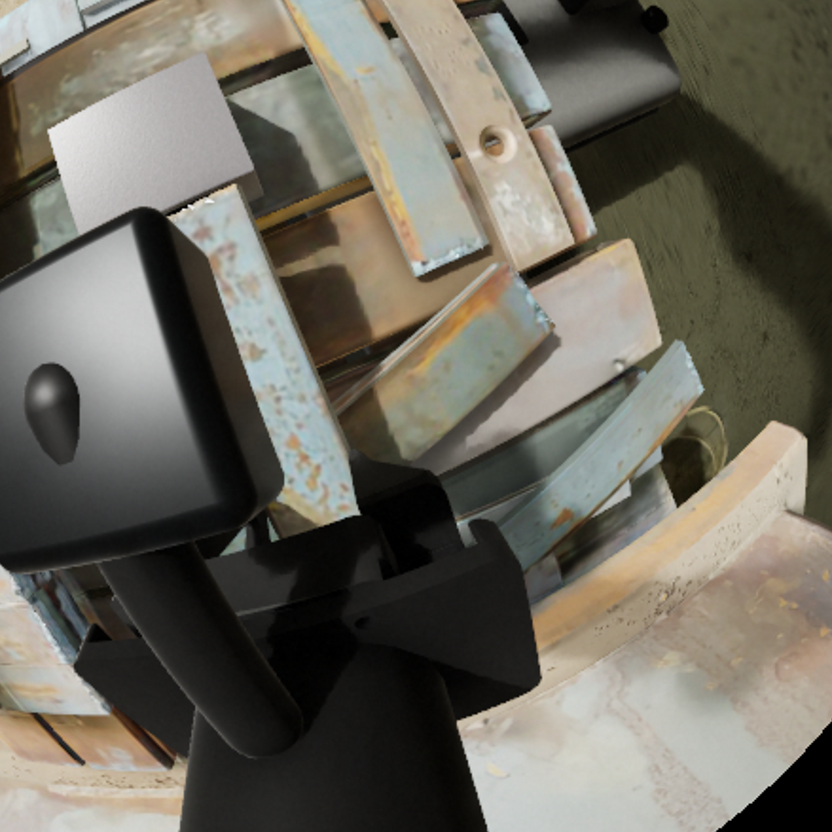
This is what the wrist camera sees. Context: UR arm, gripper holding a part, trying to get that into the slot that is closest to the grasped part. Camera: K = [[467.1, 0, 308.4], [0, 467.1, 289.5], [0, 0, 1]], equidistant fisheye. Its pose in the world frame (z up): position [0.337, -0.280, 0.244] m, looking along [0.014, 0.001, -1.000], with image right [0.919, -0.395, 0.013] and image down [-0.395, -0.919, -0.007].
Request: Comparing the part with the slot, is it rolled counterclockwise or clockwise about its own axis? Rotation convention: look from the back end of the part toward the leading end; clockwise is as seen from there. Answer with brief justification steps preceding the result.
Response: Across its leading end, its midline runs from (147,228) to (236,181)
Matched to the slot, that would run from (142,227) to (240,184)
So it's rolled about 13° counterclockwise
Answer: Counterclockwise
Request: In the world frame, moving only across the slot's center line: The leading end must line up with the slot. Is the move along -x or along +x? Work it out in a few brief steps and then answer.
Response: Move right ≈ -4.5 mm, along [0.99, 0.00, -0.16]
Move to the far side ≈ 14.4 mm, along [-0.16, 0.00, -0.99]
x: -4.5 × 0.99 + 14.4 × -0.16 = -6.8 mm
Answer: -x
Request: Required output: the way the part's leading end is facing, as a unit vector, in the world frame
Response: [0.01, 1.00, -0.01]
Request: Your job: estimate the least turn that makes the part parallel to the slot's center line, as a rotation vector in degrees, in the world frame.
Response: [0, 0, 1]
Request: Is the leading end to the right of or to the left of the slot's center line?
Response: Right
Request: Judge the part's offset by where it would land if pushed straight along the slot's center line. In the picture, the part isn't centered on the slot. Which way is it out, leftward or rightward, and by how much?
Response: Rightward, 4.5 mm
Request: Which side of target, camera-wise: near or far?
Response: Near.
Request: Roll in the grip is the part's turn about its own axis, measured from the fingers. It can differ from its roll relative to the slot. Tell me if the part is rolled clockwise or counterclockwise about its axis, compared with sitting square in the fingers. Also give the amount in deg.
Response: 10° counterclockwise
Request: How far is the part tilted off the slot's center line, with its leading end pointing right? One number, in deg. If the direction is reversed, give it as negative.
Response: 1
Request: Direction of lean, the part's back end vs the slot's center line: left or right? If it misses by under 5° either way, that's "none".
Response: none
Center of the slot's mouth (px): (180,210)
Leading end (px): (190,205)
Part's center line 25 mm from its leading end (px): (212,264)
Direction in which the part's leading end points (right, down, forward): [-0.38, -0.92, 0.01]
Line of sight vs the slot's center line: 75°
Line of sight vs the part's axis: 75°
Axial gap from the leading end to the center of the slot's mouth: 3.8 mm
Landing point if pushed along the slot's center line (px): (186,197)
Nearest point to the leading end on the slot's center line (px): (183,218)
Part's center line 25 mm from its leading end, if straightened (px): (213,264)
